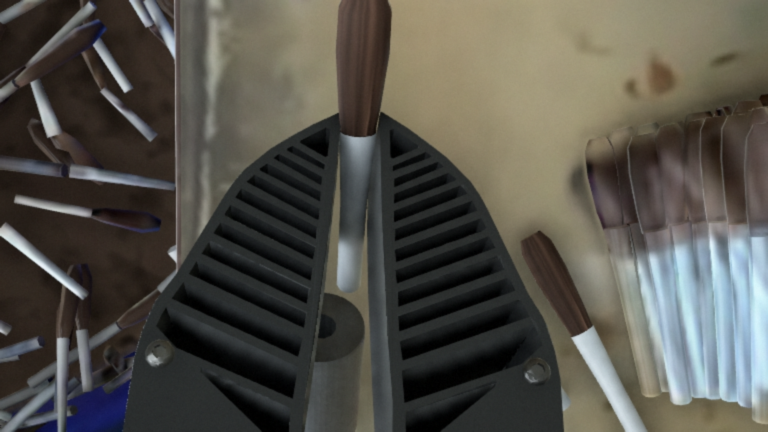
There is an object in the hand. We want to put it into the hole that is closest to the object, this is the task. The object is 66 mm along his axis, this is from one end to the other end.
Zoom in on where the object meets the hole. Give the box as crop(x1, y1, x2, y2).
crop(150, 100, 420, 370)
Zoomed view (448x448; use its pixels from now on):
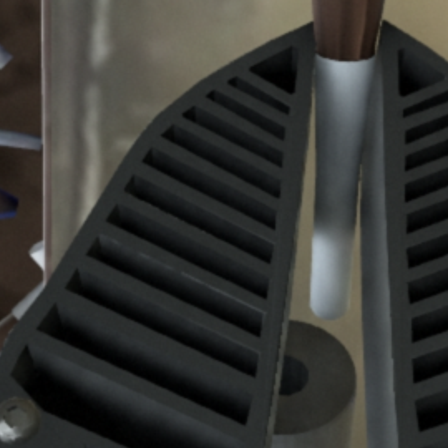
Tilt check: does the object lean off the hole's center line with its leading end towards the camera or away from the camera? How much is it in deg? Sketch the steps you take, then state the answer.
Leading end at (329, 305)
30 mm back along its center line: (340, 124)
If it were straight, that would be at (341, 109)
The difference has a component of 13.8 px towards the camera
At about 6.68 px/mm, that's 13.8 / 6.68 = 2.1 mm
Its rear end leans asin(2.1 / 30) = 4° that way, so its leading end points away from the camera
Answer: 4° away
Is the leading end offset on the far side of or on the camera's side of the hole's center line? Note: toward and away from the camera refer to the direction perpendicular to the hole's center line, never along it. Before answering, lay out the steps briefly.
Leading end at (329, 305), hole at (283, 375)
Gap along the axis ≈ 2.6 mm
Pushed straight in, it lands at (328, 319)
Its miss has a component of 57.5 px away from the camera
Scale that way ≈ 6.84 px/mm
Offset = 57.5 / 6.84 = 8.4 mm
Answer: Far side
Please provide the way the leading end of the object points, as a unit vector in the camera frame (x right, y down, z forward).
[-0.06, 0.66, 0.75]
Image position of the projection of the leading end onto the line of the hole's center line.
(283, 360)
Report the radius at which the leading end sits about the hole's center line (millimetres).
9.7
